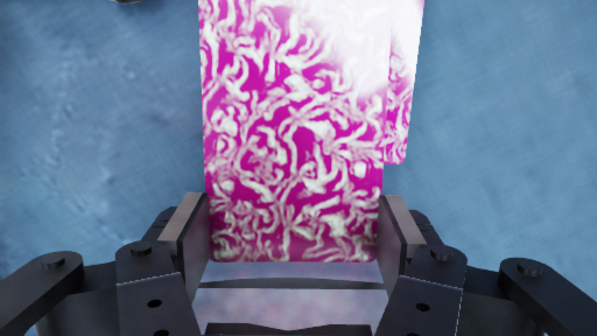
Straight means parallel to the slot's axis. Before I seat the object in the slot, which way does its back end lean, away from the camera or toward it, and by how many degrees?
Away from the camera, by 6 degrees.

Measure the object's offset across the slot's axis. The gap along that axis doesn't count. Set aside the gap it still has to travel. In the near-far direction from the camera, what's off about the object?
It's too far from the camera.

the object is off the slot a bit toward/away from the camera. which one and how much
away, 4 mm
